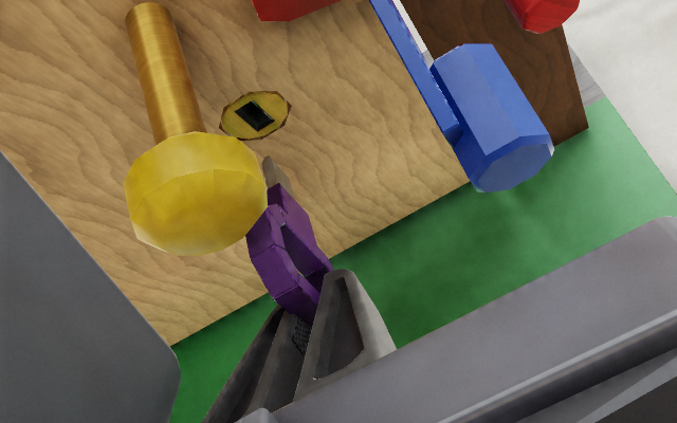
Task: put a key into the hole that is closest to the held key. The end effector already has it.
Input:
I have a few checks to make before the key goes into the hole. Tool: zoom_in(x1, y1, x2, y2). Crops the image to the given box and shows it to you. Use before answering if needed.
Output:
zoom_in(160, 70, 370, 280)
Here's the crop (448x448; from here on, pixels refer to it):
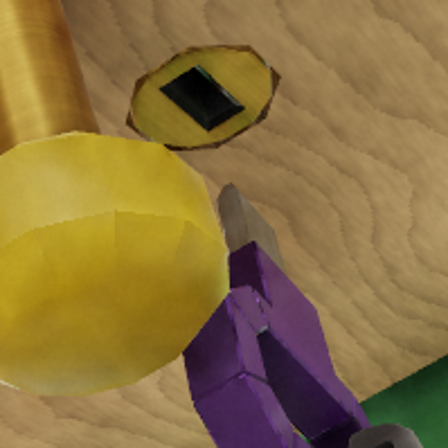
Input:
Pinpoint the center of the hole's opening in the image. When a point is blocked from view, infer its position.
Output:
(202, 99)
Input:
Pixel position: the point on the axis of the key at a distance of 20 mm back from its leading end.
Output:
(271, 316)
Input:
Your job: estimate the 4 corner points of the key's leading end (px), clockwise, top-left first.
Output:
(215, 186), (231, 176), (268, 218), (252, 228)
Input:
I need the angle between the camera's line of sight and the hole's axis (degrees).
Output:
51
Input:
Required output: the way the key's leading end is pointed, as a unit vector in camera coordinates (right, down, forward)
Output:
[-0.23, -0.68, 0.70]
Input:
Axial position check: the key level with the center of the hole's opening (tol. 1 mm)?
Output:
no
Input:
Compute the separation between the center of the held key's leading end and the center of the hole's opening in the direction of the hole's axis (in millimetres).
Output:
17
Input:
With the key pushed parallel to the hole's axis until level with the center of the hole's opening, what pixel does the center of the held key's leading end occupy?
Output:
(204, 97)
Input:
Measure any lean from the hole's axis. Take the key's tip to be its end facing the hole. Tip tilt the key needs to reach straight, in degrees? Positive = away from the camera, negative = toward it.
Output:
-15°
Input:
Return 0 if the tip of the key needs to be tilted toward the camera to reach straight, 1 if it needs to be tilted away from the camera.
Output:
0
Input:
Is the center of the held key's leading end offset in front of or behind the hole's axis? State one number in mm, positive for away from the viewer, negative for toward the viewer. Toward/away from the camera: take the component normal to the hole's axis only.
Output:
0
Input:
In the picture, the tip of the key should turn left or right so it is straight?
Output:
left
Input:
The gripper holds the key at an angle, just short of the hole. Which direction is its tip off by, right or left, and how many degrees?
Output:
Right, 4 degrees
